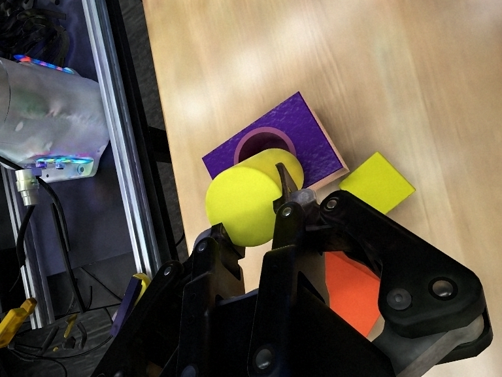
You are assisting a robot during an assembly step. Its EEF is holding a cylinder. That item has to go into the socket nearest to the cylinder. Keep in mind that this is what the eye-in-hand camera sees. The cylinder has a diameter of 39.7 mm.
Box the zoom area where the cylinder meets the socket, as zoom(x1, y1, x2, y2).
zoom(130, 90, 320, 280)
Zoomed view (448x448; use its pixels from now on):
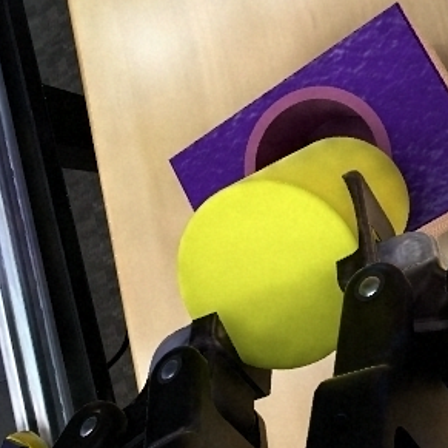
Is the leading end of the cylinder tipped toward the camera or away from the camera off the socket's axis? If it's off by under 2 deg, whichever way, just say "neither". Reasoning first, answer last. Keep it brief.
Leading end at (342, 203)
50 mm back along its center line: (300, 246)
If it were straight, that would be at (277, 195)
The difference has a component of 29.8 px toward the camera
At about 3.99 px/mm, that's 29.8 / 3.99 = 7.5 mm
Its tail end leans asin(7.5 / 50) = 9° that way, so its leading end points away from the camera
=> away
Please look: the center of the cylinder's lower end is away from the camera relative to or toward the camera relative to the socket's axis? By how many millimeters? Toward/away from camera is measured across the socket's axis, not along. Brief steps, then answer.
Leading end at (342, 203), socket at (315, 164)
Gap along the axis ≈ 6.2 mm
Pushed straight in, it lands at (348, 204)
Its miss has a component of 40.5 px toward the camera
Scale that way ≈ 3.07 px/mm
Offset = 40.5 / 3.07 = 13.2 mm
=> toward, 13.2 mm
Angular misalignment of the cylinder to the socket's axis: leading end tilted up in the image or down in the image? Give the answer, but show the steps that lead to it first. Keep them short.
Leading end at (342, 203)
50 mm back along its center line: (300, 246)
If it were straight, that would be at (277, 195)
The difference has a component of 45.1 px down in the image
At about 4.3 px/mm, that's 45.1 / 4.3 = 10.5 mm
Its tail end leans asin(10.5 / 50) = 12° that way, so its leading end points up in the image
=> up
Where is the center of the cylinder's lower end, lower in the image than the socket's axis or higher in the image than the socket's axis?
lower
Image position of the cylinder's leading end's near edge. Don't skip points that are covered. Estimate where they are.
(408, 214)
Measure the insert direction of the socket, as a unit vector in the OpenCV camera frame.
[0.38, 0.00, 0.93]
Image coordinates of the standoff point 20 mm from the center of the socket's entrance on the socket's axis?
(291, 158)
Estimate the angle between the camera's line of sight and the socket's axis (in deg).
21 deg
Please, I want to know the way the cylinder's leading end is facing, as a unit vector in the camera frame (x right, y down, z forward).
[0.27, -0.23, 0.93]
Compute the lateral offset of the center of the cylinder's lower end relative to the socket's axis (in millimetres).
16.5 mm
